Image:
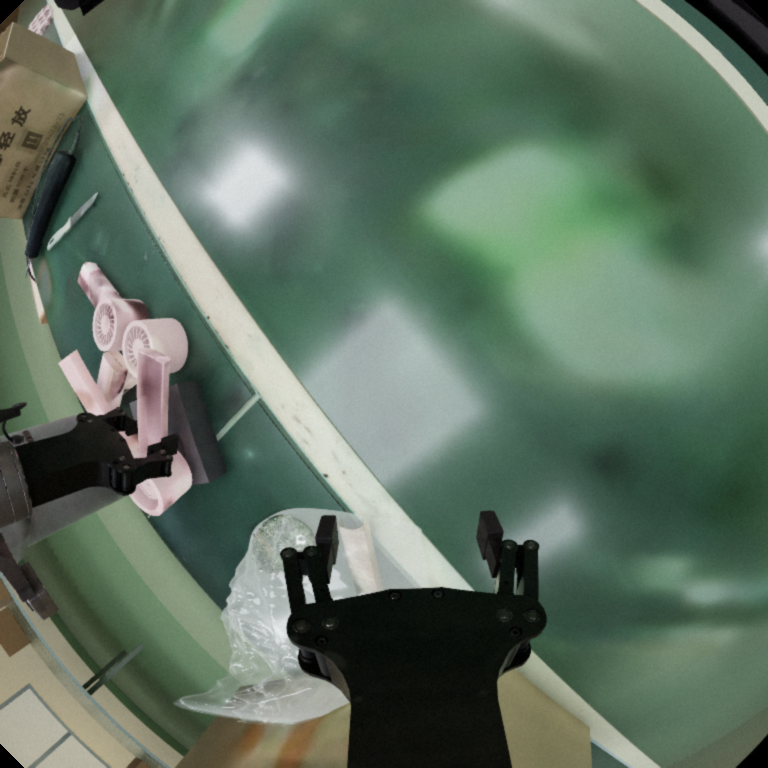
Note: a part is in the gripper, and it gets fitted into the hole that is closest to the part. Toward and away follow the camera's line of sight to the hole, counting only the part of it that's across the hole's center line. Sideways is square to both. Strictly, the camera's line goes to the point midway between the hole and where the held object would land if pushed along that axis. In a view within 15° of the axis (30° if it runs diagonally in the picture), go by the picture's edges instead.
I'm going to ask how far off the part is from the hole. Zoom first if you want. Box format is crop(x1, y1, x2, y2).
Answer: crop(90, 380, 260, 550)
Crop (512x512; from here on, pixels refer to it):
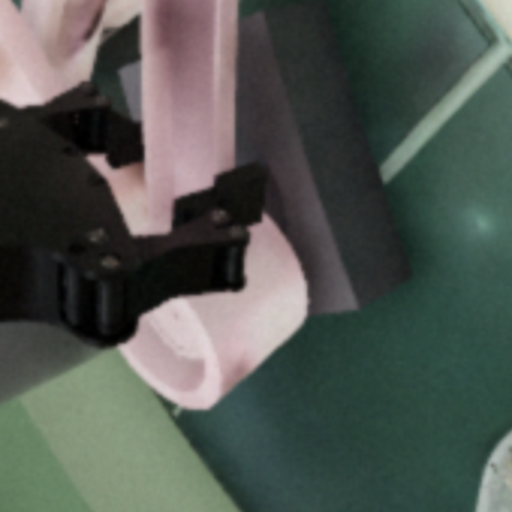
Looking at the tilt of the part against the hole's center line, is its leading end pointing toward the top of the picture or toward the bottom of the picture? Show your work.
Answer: Leading end at [243, 262]
30 mm back along its center line: [188, 304]
If it were straight, that would be at [183, 291]
The difference has a component of 14.4 px toward the bottom of the picture
At about 3.02 px/mm, that's 14.4 / 3.02 = 4.8 mm
Its tail end leans asin(4.8 / 30) = 9° that way, so its leading end points toward the top of the picture
So: up
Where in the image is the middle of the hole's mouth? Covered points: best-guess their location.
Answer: [227, 203]
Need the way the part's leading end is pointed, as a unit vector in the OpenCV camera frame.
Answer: [0.21, -0.31, 0.93]
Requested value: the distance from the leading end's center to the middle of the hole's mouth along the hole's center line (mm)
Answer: 8.3 mm
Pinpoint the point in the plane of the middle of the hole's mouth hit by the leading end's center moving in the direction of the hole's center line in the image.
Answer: [259, 255]
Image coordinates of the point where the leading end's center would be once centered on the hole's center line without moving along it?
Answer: [211, 210]
